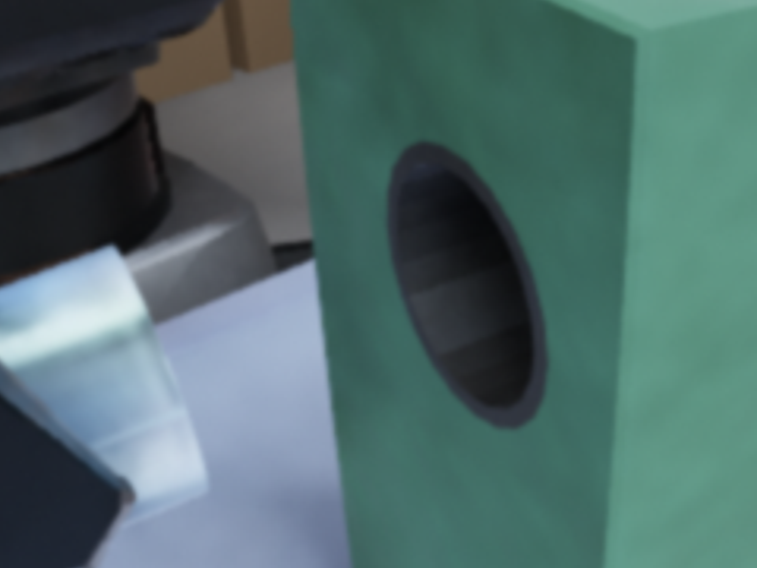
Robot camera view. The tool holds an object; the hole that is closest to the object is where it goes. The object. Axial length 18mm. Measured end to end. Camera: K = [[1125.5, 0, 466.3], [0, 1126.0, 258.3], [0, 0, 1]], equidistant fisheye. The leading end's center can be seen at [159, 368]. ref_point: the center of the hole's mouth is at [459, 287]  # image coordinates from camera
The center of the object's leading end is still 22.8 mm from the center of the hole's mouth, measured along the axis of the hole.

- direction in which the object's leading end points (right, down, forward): [0.85, -0.34, 0.39]
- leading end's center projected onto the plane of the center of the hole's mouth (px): [457, 265]
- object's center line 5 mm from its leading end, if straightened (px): [87, 392]

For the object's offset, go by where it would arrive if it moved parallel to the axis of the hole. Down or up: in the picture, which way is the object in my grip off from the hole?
up

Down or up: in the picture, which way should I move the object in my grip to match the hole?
down

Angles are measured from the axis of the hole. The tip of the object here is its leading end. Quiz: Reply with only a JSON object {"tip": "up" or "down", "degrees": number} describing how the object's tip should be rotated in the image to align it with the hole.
{"tip": "down", "degrees": 3}

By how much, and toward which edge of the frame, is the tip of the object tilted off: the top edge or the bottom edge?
3° toward the top edge

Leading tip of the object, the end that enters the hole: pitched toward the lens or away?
Toward the lens

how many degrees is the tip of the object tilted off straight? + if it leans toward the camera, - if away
+3°
